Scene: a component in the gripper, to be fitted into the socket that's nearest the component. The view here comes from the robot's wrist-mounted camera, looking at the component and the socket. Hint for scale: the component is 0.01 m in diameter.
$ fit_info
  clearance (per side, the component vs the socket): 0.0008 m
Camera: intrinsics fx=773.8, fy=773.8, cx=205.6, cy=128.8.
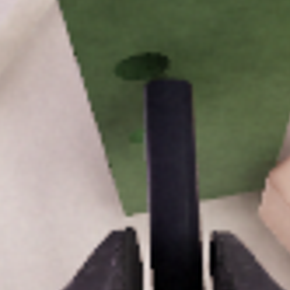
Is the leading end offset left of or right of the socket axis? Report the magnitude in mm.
right, 4.3 mm
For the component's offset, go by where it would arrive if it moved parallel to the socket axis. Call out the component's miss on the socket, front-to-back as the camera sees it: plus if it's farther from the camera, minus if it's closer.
+2.6 mm
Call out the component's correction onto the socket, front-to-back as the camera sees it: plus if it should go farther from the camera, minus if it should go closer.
-2.6 mm
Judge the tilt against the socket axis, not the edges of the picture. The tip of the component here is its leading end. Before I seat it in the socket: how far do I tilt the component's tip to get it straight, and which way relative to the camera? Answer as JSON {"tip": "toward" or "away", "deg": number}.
{"tip": "away", "deg": 5}
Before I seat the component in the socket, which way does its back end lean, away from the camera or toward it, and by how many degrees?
Away from the camera, by 5 degrees.
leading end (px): (167, 87)
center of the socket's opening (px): (142, 67)
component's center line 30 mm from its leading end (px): (175, 234)
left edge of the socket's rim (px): (113, 72)
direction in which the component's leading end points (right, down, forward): [-0.06, -0.96, 0.29]
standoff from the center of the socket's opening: 4.3 mm
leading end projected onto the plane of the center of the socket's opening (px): (164, 68)
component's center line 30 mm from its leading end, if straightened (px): (198, 228)
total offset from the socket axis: 5.0 mm
